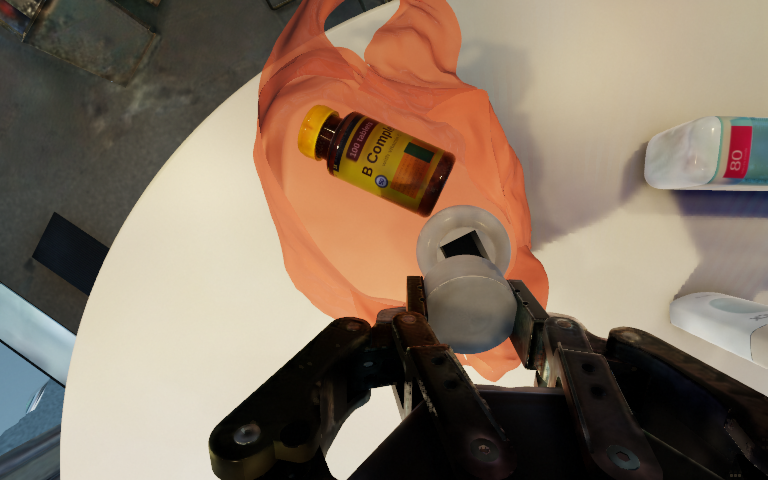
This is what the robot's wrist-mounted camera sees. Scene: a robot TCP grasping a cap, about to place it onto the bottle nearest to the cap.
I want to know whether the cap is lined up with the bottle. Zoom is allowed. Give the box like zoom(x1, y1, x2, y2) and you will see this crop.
zoom(400, 170, 600, 370)
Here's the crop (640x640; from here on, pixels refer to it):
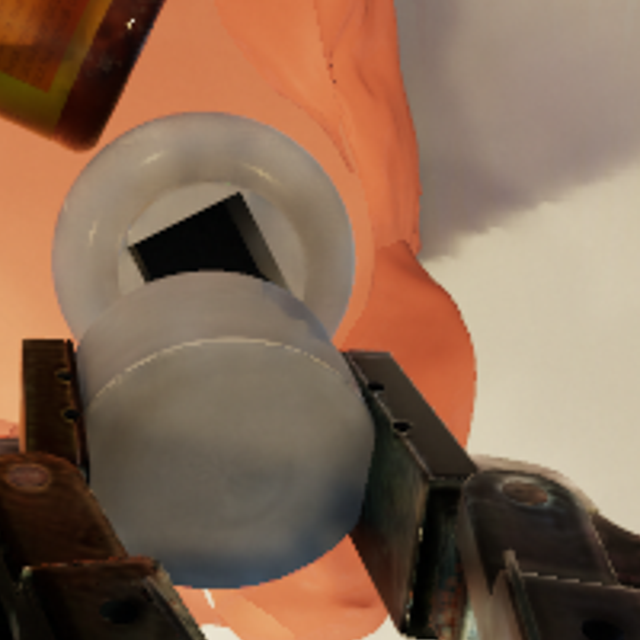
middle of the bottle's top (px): [211, 274]
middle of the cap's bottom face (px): [201, 390]
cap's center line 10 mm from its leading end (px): [212, 431]
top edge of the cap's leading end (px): [211, 271]
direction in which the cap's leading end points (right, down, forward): [0.05, -0.43, 0.90]
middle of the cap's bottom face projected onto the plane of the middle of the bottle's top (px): [187, 350]

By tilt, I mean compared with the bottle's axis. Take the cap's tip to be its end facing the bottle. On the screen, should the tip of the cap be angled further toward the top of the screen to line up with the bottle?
No

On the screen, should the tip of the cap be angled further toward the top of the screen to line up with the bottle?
No

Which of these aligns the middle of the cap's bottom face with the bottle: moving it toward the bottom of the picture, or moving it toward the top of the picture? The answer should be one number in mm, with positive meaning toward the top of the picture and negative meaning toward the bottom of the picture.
12.9

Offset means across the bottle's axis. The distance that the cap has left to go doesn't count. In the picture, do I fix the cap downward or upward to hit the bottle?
Fix it upward in the picture.

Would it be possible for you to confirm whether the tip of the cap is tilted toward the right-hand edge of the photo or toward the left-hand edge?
It is tilted toward the left-hand edge.

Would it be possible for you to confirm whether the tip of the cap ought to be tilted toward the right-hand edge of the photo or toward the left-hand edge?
It ought to be tilted toward the right-hand edge.
